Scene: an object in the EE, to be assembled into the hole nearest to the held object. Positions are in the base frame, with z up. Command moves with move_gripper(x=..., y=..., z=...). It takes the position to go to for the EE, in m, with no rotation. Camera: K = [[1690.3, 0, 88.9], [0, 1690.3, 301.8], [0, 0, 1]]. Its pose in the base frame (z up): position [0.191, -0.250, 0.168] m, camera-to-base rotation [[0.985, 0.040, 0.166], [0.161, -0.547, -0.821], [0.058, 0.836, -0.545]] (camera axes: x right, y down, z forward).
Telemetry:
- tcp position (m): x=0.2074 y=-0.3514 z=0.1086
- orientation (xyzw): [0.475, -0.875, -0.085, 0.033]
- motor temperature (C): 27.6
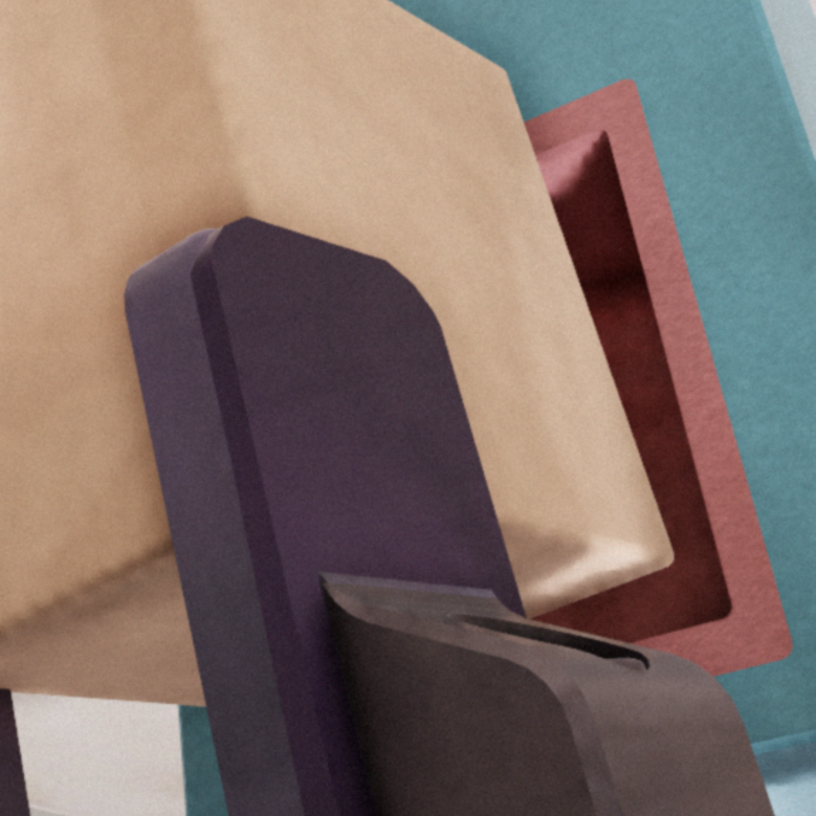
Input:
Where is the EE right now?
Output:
x=0.2074 y=-0.3514 z=0.1086

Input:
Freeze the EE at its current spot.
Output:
move_gripper(x=0.2074, y=-0.3514, z=0.1086)

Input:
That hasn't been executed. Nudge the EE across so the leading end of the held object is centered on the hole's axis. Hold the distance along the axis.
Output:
move_gripper(x=0.2085, y=-0.3503, z=0.1099)
